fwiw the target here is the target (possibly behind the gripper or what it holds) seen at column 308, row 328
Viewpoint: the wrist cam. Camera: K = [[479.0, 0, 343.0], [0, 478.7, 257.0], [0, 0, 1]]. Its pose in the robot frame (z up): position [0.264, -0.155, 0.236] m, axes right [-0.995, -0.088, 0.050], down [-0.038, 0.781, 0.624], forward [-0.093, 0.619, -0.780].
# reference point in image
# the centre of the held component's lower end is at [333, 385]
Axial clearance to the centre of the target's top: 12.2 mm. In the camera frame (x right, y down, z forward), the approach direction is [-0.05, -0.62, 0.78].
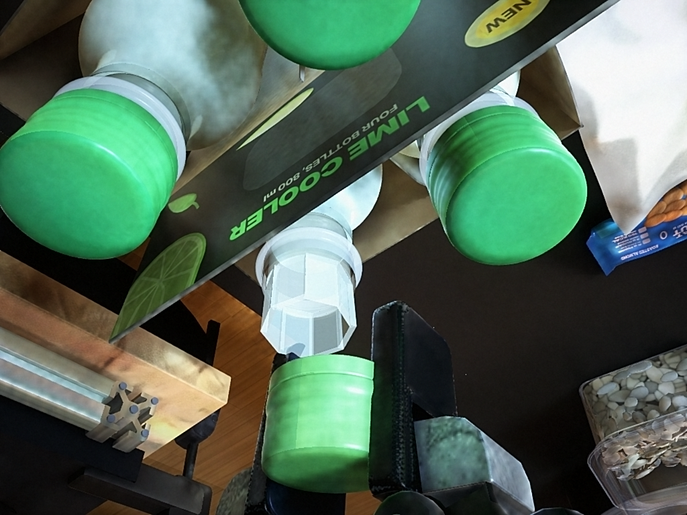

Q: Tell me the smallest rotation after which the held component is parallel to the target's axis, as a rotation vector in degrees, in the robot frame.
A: [11, -3, 0]
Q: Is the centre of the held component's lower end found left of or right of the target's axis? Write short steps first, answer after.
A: Leading end at [333, 385], target at [308, 328]
Gap along the axis ≈ 12.2 mm
Pushed straight on, it lands at [331, 340]
Its miss has a component of 23.3 px right
Scale that way ≈ 4.53 px/mm
Offset = 23.3 / 4.53 = 5.1 mm
=> Right
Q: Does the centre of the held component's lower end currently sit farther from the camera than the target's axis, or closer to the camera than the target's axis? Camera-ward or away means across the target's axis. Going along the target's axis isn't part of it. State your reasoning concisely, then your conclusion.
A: Leading end at [333, 385], target at [308, 328]
Gap along the axis ≈ 12.2 mm
Pushed straight on, it lands at [331, 340]
Its miss has a component of 12.3 px farther from the camera
Scale that way ≈ 3.08 px/mm
Offset = 12.3 / 3.08 = 4.0 mm
=> Farther
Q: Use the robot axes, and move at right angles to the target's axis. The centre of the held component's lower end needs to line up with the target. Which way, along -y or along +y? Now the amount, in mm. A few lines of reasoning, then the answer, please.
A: Move right ≈ -5.1 mm, along [-1.00, -0.07, 0.00]
Move farther from the camera ≈ -4.0 mm, along [-0.07, 1.00, 0.00]
y: -5.1 × -0.07 + -4.0 × 1.0 = -3.6 mm
=> -y, 3.6 mm
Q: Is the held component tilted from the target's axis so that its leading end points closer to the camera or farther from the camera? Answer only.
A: Closer
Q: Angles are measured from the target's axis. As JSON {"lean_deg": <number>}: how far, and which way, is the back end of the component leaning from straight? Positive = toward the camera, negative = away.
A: {"lean_deg": -10}
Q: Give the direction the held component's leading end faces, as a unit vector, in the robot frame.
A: [-0.06, -0.18, -0.98]
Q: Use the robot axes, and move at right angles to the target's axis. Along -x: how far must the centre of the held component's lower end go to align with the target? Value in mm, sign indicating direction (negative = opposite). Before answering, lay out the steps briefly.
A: Move right ≈ -5.1 mm, along [-1.00, -0.07, 0.00]
Move farther from the camera ≈ -4.0 mm, along [-0.07, 1.00, 0.00]
x: -5.1 × -1.0 + -4.0 × -0.07 = 5.4 mm
=> -5.4
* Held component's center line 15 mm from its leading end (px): [330, 461]
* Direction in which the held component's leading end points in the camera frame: [0.02, -0.75, 0.66]
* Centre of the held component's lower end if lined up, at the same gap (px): [307, 374]
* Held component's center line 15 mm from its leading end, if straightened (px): [336, 455]
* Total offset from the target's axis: 6.5 mm
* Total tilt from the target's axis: 11°
